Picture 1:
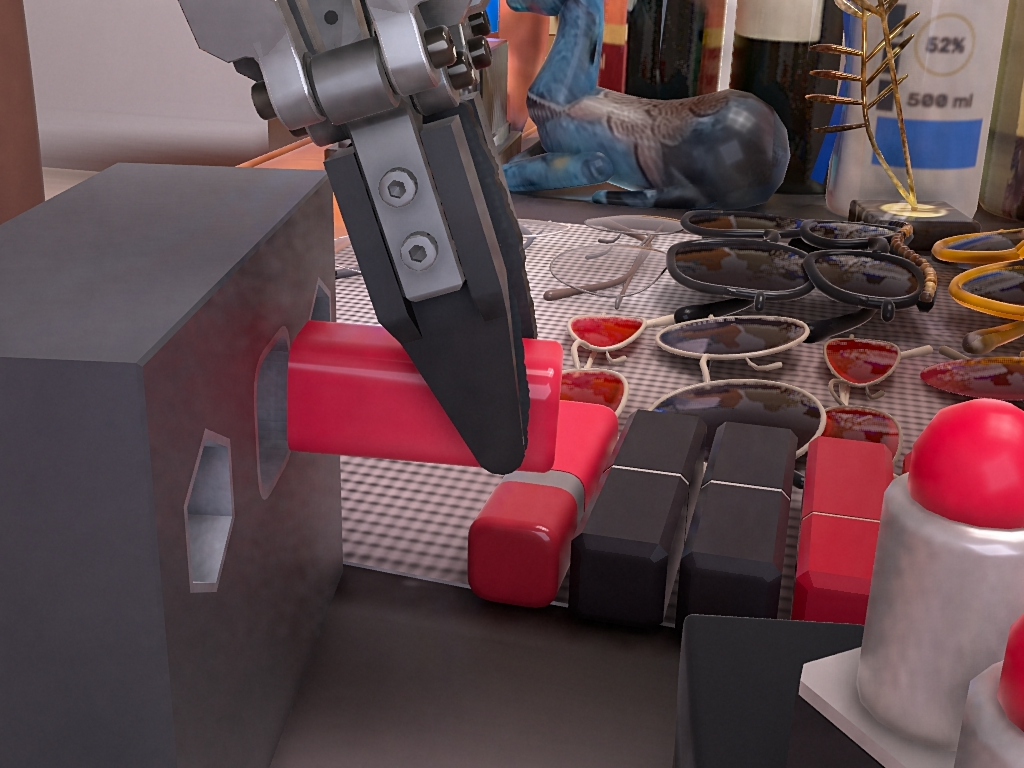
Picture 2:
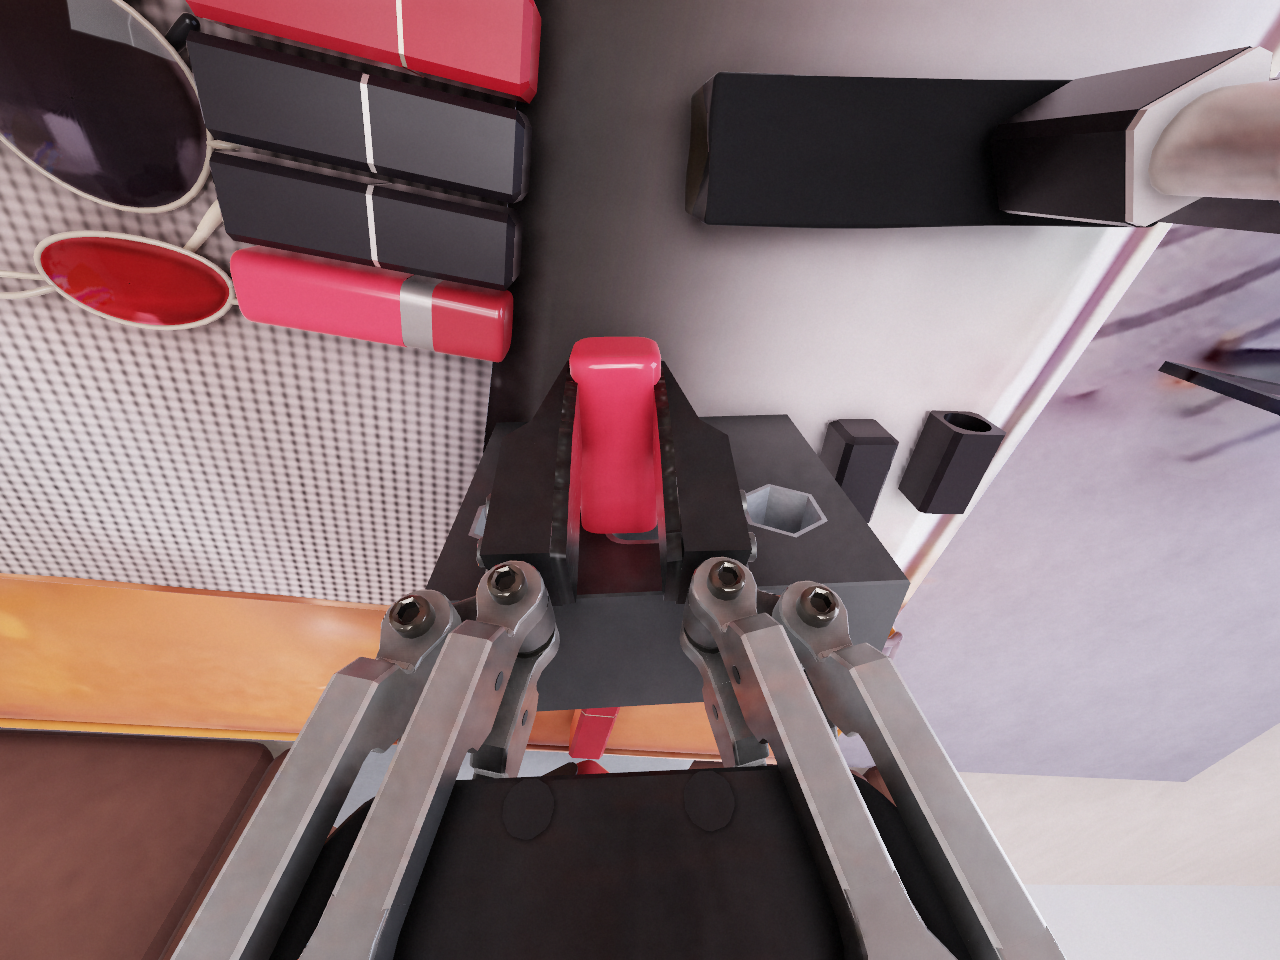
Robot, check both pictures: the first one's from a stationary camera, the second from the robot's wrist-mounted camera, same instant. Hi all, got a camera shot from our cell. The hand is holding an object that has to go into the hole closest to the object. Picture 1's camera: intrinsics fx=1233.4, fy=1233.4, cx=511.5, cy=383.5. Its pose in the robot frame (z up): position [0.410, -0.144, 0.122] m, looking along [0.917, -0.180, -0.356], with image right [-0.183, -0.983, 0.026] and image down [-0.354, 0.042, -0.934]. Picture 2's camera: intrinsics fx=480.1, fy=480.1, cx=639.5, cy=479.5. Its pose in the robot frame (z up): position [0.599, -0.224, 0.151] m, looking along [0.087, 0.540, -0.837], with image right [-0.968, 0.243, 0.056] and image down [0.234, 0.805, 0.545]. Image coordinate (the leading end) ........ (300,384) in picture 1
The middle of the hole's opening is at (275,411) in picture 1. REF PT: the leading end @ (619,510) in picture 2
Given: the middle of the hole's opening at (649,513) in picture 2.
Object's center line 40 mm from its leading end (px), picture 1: (525,403)
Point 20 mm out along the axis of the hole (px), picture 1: (390,416)
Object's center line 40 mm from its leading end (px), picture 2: (616,371)
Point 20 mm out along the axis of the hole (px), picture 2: (650,452)
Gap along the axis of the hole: 3 mm
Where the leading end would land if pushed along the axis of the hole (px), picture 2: (619,518)
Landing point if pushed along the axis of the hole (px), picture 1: (285,383)
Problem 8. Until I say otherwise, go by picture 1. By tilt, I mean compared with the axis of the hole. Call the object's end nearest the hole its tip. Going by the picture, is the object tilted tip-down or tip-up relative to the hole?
tip-up
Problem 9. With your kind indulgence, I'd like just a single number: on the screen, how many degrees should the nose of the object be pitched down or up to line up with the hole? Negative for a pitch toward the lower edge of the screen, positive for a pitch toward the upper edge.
-2°
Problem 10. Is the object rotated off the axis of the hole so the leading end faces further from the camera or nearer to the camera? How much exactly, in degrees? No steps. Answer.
Nearer, 1°
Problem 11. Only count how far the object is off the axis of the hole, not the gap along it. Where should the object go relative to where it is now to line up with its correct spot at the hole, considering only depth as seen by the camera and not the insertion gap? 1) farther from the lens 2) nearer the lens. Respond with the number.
2
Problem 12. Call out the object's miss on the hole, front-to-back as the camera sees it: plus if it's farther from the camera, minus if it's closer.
+7 mm
